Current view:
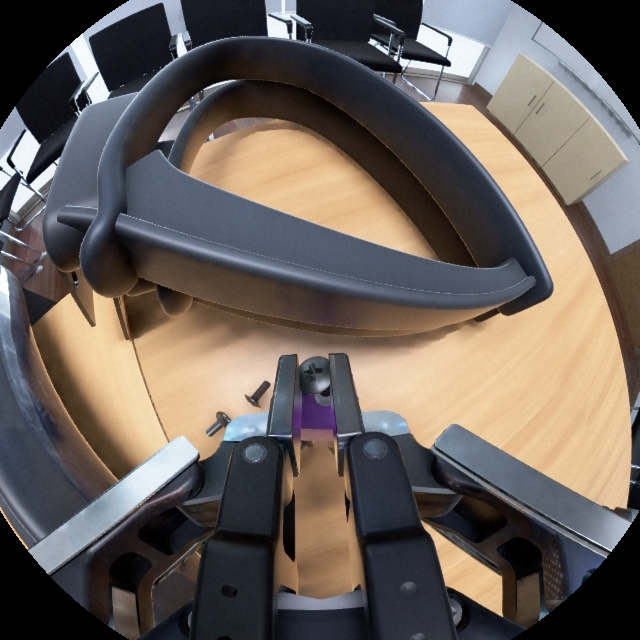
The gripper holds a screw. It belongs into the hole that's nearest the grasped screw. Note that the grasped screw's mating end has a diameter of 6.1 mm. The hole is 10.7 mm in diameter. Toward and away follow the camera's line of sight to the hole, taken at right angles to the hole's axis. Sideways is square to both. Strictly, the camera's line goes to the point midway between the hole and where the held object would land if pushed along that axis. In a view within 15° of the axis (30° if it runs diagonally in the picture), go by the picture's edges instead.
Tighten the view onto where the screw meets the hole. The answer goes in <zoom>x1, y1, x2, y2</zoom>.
<zoom>290, 350, 390, 450</zoom>
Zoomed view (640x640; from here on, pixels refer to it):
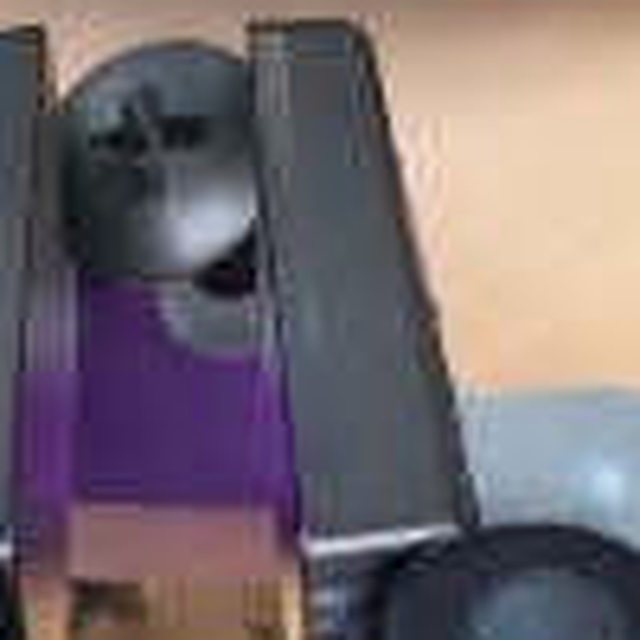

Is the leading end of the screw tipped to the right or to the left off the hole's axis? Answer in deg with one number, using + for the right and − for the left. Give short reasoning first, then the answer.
Leading end at [240, 261]
10 mm back along its center line: [191, 201]
If it were straight, that would be at [209, 197]
The difference has a component of 17.6 px to the left
At about 17.06 px/mm, that's 17.6 / 17.06 = 1.0 mm
Its rear end leans asin(1.0 / 10) = 6° that way, so its leading end points to the right
Final answer: 6

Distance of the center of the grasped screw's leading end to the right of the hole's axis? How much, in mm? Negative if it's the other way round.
1.2

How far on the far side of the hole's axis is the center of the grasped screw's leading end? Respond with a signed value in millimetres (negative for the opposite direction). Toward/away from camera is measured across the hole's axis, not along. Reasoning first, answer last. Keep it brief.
Leading end at [240, 261], hole at [232, 283]
Gap along the axis ≈ 18.0 mm
Pushed straight in, it lands at [286, 353]
Its miss has a component of 86.5 px nearer to the camera
Scale that way ≈ 12.24 px/mm
Offset = 86.5 / 12.24 = 7.1 mm
Final answer: -7.1

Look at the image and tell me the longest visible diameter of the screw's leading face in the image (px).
97

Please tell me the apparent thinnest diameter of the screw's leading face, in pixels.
85

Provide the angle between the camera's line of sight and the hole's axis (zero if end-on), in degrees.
24

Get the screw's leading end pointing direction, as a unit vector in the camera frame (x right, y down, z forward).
[0.31, 0.58, 0.75]

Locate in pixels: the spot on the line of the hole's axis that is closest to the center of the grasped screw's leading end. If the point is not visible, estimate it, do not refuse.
[180, 183]

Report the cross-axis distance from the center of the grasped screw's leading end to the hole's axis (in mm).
7.2
